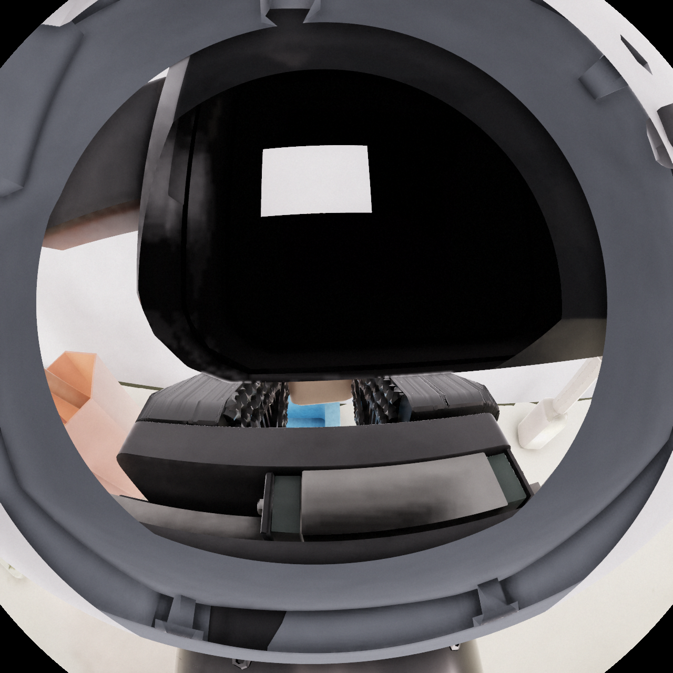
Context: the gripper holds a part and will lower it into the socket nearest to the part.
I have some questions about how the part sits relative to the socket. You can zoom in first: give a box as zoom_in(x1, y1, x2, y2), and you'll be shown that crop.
zoom_in(240, 340, 400, 500)
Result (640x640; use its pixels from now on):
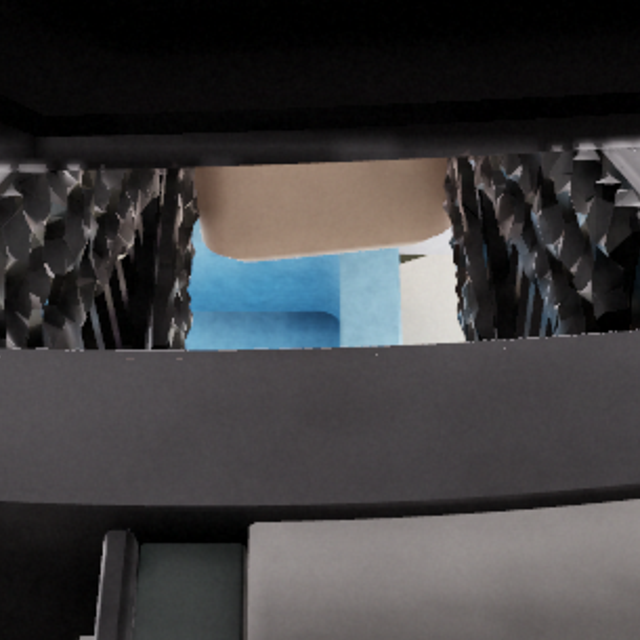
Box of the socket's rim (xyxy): [121, 241, 340, 389]
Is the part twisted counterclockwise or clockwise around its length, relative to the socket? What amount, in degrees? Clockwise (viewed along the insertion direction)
7 degrees counterclockwise
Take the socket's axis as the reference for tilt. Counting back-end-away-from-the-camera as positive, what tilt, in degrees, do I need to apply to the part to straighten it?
-12 degrees
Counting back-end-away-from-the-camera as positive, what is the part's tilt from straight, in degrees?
12 degrees
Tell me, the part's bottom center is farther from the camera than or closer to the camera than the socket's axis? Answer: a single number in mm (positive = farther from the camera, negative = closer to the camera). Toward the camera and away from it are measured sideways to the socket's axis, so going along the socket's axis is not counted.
-4
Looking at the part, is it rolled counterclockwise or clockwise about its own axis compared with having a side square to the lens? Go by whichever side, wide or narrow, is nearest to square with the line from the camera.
Counterclockwise
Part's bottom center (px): (323, 195)
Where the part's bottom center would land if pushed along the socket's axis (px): (333, 322)
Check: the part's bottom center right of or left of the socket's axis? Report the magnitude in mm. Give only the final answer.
13 mm right
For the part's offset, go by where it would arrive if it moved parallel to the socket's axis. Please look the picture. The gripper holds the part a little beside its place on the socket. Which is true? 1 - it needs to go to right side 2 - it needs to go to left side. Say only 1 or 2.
2
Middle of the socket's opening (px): (234, 313)
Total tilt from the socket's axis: 12 degrees
